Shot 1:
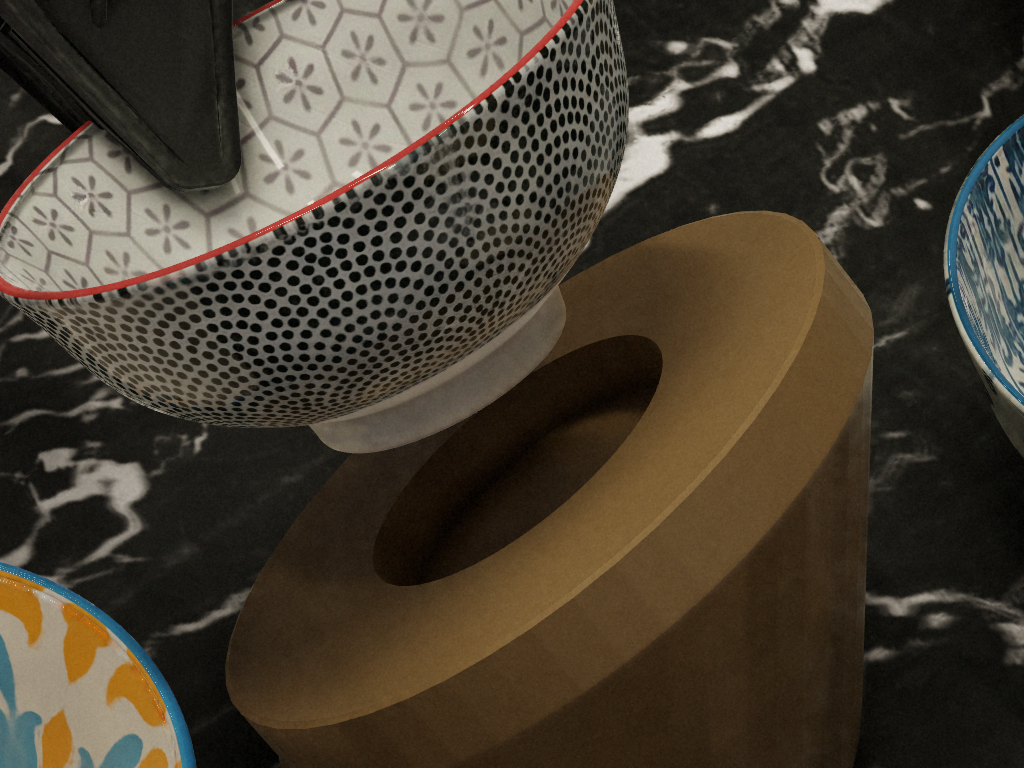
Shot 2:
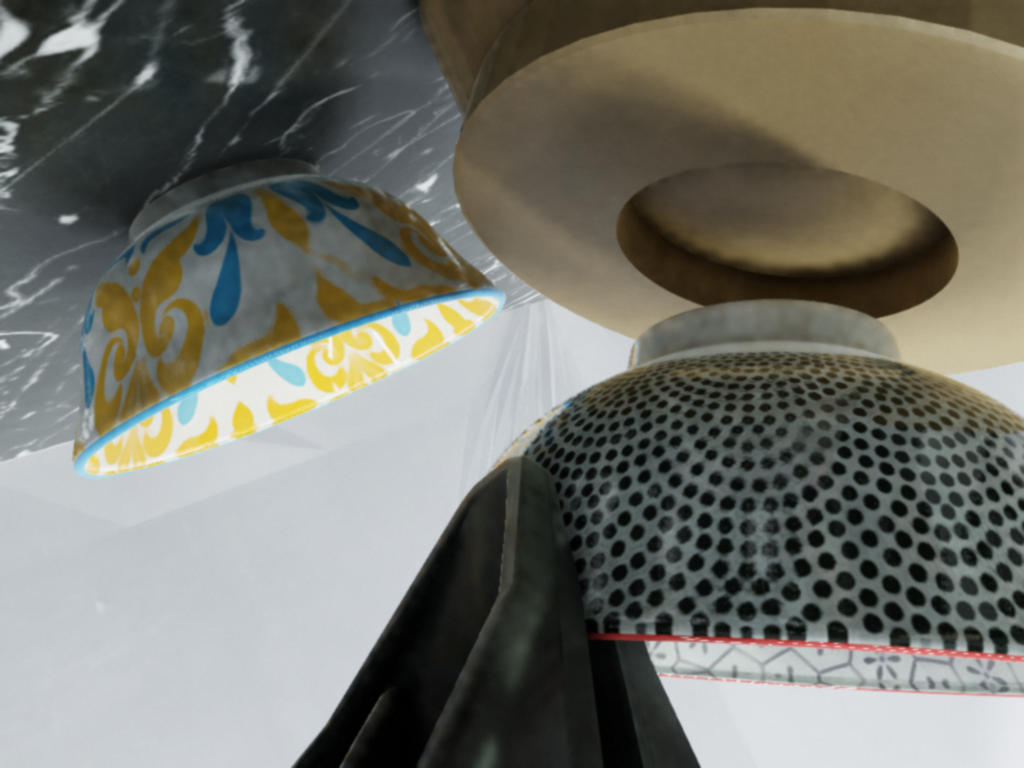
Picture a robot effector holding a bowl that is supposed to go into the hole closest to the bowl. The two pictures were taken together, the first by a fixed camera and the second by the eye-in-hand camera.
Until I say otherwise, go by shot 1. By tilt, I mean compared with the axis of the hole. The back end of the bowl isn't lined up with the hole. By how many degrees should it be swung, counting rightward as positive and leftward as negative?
-9.7°
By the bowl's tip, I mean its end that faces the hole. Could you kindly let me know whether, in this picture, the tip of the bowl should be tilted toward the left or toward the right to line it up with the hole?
The tip should be tilted toward the right.
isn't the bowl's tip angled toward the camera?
no
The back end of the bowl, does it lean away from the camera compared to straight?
No
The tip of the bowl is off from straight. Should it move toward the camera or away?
toward
